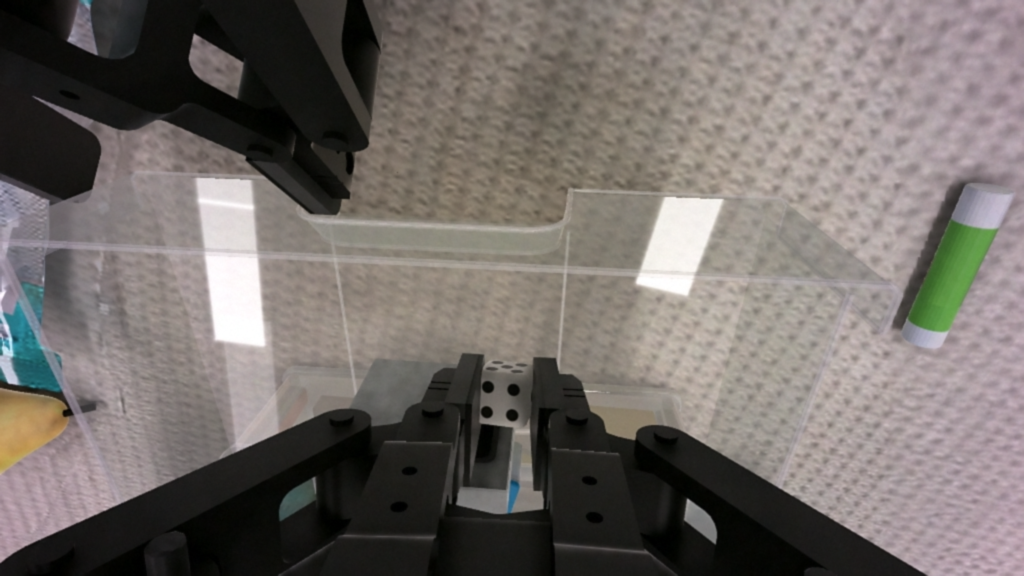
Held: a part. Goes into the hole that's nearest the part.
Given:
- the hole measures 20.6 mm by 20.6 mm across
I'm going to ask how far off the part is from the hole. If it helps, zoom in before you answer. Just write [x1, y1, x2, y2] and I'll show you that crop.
[360, 300, 610, 550]
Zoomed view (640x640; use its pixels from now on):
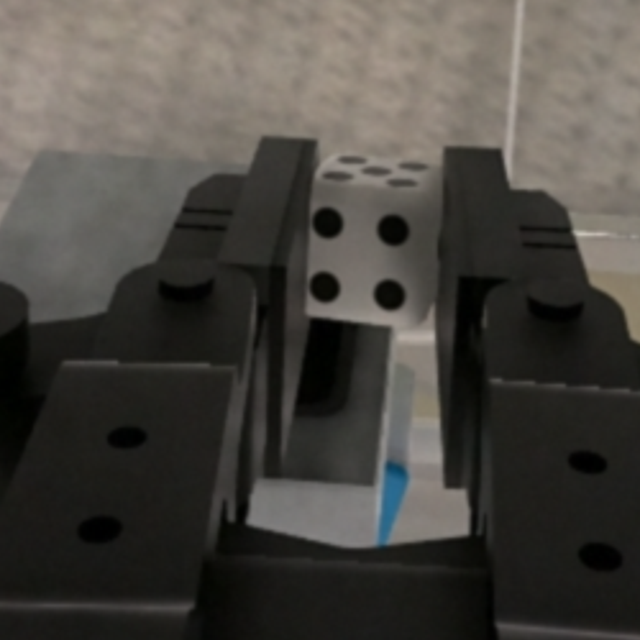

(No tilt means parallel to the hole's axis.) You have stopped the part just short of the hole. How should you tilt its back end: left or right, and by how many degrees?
Left, 2°

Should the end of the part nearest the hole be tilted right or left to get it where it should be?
right

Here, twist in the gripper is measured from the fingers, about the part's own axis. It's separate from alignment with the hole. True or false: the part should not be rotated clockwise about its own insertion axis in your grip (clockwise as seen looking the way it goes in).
True

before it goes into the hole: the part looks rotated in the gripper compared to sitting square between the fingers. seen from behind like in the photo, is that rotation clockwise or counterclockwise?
clockwise

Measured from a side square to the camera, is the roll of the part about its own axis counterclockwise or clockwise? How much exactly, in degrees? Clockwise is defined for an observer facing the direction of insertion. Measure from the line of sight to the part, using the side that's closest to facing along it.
clockwise, 11°

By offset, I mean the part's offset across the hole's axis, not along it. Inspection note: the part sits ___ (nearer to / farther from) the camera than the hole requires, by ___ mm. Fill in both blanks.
Nearer to, 1.2 mm

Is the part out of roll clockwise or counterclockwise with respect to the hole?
clockwise

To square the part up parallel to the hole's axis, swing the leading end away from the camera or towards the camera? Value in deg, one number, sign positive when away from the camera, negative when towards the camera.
21

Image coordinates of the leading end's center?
(369, 302)

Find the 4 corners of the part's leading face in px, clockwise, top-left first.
(321, 273), (444, 287), (423, 335), (288, 318)

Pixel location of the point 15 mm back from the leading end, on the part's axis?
(376, 178)

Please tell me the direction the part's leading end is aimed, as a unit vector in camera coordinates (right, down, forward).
[-0.05, 0.99, 0.12]

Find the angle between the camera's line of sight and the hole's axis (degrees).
47°

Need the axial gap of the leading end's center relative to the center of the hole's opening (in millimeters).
5.7 mm

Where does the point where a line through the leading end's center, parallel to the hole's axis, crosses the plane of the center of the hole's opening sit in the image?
(368, 339)

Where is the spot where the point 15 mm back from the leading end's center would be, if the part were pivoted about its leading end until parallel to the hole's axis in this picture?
(372, 200)
